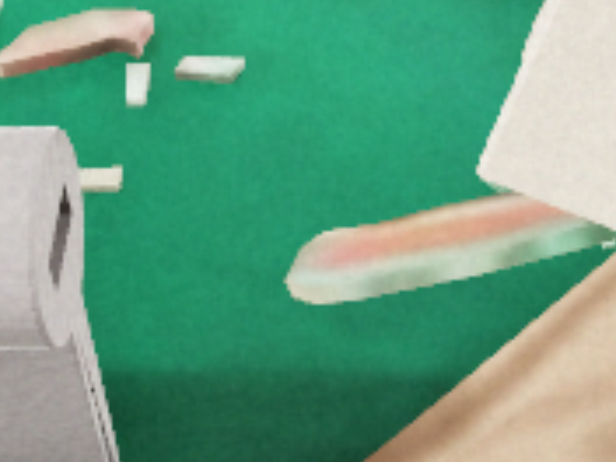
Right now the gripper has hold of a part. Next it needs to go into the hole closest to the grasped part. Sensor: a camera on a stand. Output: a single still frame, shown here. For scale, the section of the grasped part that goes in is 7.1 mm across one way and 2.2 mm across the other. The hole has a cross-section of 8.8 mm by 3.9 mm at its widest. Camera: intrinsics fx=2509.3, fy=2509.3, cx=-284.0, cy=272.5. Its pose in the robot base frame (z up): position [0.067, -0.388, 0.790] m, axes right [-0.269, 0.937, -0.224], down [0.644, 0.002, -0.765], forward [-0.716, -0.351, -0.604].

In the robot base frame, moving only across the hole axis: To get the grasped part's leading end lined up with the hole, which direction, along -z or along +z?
+z
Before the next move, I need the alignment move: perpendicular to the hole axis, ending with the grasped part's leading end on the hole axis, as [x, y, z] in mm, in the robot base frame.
[-0.4, 0.0, 3.8]
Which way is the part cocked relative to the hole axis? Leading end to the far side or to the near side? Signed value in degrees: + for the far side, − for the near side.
8
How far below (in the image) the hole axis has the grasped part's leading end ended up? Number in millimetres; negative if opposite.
3.1
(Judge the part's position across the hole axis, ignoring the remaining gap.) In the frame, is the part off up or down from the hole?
down
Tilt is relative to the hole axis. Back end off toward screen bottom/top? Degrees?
Toward screen top, 13°
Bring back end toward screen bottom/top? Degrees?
Toward screen bottom, 13°
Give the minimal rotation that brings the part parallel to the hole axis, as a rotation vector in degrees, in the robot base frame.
[-15, 0, -2]
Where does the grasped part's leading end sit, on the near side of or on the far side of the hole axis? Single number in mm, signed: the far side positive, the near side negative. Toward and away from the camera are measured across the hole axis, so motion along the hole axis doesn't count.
2.1
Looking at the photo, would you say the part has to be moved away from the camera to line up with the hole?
No
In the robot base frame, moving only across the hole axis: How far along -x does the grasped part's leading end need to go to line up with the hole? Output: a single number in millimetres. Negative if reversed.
0.4
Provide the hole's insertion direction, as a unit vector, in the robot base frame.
[0.00, -1.00, 0.00]
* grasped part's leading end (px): [290, 277]
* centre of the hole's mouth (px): [60, 238]
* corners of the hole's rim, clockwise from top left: [64, 180], [72, 213], [56, 296], [48, 264]
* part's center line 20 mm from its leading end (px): [548, 220]
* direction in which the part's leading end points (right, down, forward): [-0.86, 0.22, 0.46]
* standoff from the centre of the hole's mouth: 17.8 mm
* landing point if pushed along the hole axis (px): [66, 277]
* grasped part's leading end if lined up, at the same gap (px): [286, 237]
